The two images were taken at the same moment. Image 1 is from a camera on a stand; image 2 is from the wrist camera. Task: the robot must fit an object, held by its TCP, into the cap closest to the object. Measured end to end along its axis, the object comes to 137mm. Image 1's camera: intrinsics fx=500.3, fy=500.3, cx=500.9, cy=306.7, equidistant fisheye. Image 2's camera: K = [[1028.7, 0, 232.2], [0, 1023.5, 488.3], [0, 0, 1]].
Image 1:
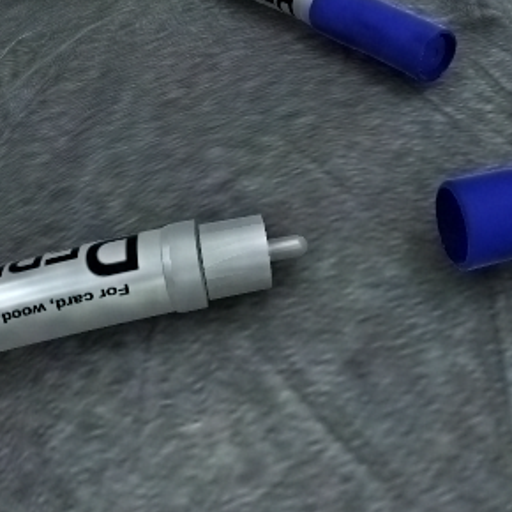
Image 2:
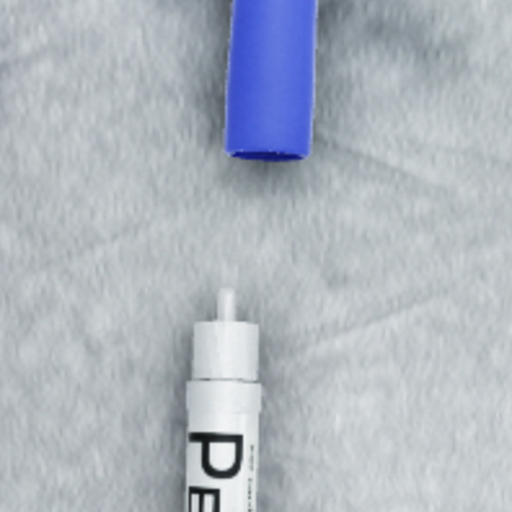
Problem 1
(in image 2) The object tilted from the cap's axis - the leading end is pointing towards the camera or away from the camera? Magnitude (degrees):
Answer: away, 9°
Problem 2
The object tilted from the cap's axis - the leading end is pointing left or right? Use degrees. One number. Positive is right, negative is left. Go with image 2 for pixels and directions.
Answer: -1
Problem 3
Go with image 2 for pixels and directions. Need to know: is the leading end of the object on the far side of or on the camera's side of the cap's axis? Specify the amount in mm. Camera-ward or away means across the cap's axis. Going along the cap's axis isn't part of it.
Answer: far side, 2.7 mm
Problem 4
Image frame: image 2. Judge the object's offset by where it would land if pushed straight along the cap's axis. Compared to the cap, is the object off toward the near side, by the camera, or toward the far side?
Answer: Toward the far side, 2.7 mm.
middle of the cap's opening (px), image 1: (451, 226)
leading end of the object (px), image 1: (307, 244)
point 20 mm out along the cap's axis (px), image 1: (341, 253)
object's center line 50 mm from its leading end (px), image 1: (40, 298)
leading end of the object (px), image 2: (227, 286)
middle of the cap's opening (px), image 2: (267, 156)
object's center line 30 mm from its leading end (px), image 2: (222, 436)
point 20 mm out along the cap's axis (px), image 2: (261, 262)
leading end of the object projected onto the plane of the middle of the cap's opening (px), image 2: (233, 156)
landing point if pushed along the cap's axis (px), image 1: (436, 213)
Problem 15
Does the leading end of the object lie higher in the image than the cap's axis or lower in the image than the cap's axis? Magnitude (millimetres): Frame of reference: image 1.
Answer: higher, 3.0 mm
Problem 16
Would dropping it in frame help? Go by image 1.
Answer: Yes
